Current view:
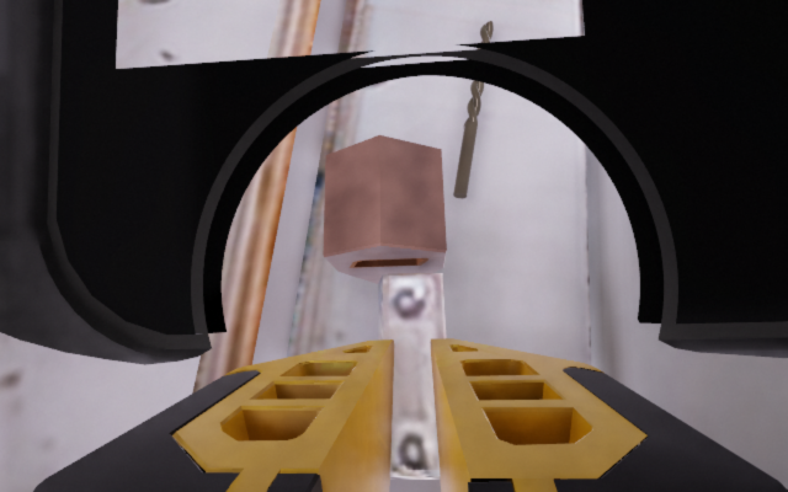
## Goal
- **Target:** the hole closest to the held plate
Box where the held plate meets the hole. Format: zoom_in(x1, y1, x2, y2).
zoom_in(240, 172, 560, 492)
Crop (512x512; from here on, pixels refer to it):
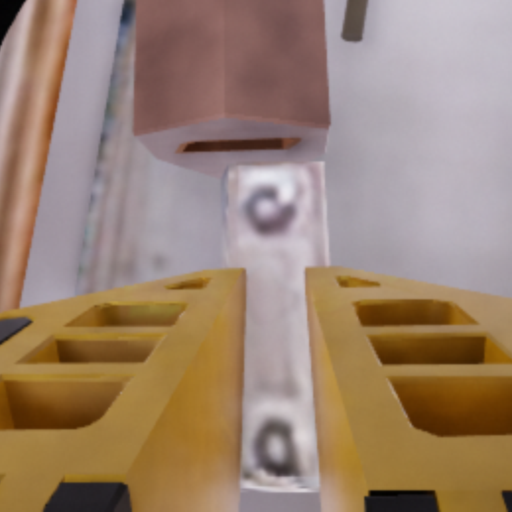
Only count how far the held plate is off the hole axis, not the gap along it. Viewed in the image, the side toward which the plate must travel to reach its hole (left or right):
Left
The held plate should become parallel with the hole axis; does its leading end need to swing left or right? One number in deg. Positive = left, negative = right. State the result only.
0
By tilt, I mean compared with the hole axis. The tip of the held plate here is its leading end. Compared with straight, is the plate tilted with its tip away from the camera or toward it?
It's tilted with its tip away from the camera.
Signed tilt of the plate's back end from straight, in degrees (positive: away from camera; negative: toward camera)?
-6°
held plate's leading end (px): (271, 163)
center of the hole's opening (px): (235, 145)
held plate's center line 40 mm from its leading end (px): (279, 439)
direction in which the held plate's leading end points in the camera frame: [-0.02, -0.93, 0.36]
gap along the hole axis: 3.1 mm
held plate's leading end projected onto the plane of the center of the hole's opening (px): (270, 145)
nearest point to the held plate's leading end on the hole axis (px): (236, 164)
